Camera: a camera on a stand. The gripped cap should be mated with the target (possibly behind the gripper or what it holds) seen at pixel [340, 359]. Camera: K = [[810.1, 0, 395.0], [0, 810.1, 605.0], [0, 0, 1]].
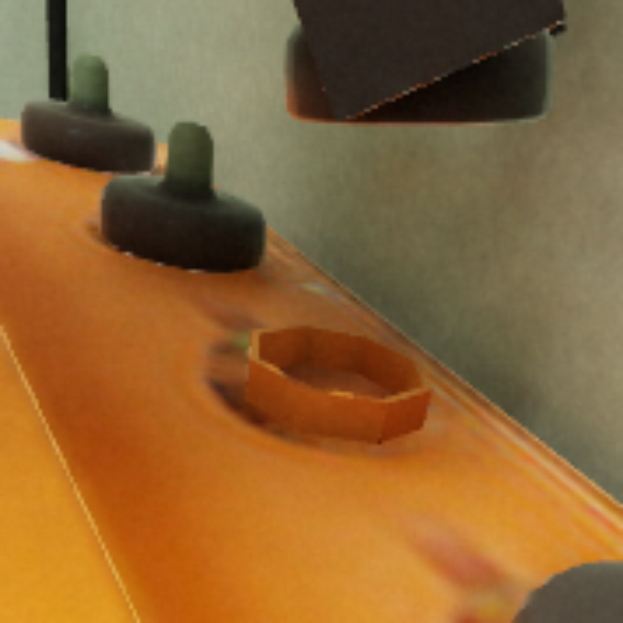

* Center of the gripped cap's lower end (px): [418, 117]
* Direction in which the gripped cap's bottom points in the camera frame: [0.00, 0.83, 0.56]
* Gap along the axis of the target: 34 mm
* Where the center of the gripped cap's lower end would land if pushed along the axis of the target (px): [367, 358]
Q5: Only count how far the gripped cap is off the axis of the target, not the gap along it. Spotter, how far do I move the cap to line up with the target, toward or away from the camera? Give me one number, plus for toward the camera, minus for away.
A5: +4 mm
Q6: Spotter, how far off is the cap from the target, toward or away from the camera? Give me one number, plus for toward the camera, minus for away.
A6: -4 mm
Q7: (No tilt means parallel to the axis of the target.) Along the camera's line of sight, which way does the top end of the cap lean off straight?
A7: Away from the camera
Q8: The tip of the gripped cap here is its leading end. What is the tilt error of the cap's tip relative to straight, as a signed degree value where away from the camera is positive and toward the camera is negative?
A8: -2°
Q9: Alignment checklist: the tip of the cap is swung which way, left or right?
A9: right
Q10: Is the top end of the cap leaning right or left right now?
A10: Left
